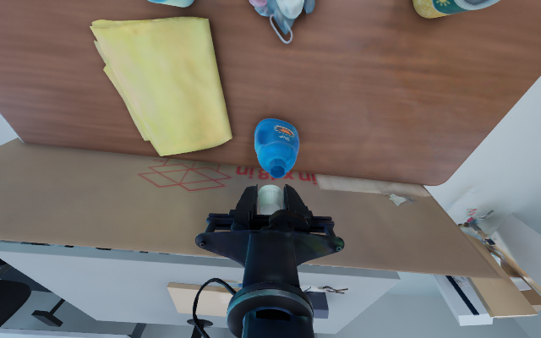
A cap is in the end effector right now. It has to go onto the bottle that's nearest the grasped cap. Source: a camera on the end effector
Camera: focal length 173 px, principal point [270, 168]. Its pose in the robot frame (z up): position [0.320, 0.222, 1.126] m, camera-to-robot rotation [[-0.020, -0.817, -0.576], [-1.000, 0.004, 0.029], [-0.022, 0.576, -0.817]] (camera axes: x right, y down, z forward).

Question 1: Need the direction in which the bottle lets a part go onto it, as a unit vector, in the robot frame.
[0.00, 0.00, -1.00]

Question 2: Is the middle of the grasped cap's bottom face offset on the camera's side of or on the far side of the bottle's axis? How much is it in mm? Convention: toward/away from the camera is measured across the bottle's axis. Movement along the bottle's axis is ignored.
8.3 mm to the far side

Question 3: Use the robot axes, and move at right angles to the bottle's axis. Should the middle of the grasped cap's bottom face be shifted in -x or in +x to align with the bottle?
+x

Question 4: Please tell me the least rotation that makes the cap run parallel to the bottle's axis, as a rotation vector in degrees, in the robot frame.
[-1, 0, 0]

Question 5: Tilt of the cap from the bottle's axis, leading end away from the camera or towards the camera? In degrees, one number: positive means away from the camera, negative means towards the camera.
0
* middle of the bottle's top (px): [277, 171]
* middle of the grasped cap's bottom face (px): [270, 193]
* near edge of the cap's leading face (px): [270, 184]
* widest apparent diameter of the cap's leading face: 24 px
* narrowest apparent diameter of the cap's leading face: 18 px
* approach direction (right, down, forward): [0.02, -0.58, 0.82]
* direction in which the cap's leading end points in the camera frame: [0.01, -0.58, 0.81]
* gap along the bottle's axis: 28.1 mm
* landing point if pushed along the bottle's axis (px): [271, 177]
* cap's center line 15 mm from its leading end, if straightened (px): [270, 203]
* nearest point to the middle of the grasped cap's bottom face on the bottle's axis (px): [278, 187]
